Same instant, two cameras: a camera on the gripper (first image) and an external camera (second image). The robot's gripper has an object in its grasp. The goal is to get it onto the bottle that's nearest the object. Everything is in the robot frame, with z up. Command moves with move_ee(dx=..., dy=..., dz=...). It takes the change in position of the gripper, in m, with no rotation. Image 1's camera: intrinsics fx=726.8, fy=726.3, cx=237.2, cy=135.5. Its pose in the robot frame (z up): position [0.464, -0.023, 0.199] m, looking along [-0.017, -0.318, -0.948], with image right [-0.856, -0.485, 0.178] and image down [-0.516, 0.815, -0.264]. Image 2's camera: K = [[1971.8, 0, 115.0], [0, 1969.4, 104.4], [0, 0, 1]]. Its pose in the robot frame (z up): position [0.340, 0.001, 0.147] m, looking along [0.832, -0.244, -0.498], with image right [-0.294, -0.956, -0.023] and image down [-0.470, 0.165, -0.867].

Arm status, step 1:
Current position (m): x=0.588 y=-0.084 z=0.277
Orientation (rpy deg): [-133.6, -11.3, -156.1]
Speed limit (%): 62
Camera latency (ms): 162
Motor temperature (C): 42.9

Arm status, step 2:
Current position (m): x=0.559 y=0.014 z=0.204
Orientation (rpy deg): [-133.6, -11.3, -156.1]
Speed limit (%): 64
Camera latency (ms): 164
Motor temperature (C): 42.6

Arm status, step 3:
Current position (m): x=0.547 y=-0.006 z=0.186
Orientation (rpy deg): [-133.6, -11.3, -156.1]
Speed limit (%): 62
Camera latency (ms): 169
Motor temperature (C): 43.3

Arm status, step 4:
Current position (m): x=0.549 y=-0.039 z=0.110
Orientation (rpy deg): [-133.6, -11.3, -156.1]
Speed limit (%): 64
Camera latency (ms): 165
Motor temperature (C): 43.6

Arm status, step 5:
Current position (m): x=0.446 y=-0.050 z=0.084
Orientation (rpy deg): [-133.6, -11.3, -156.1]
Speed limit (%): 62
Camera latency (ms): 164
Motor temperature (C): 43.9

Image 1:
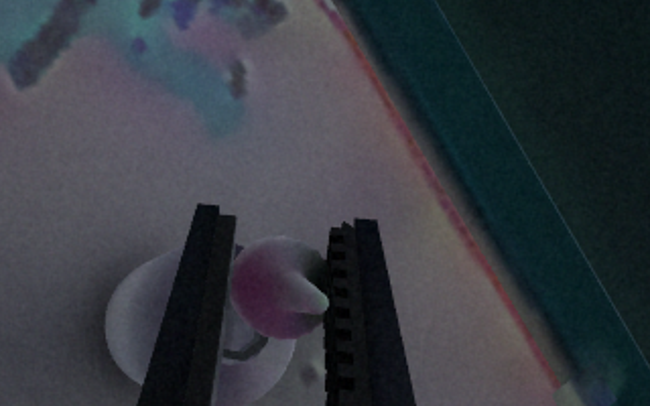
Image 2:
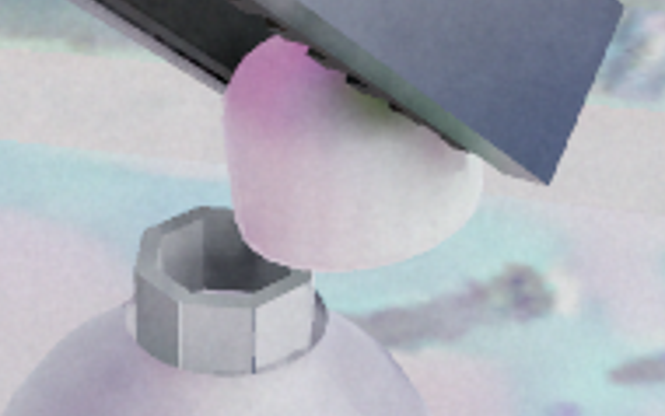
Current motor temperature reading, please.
43.9 C
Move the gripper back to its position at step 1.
move_ee(dx=0.142, dy=-0.034, dz=0.193)
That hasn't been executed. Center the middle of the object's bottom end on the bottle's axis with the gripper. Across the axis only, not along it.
move_ee(dx=0.002, dy=0.009, dz=0.000)
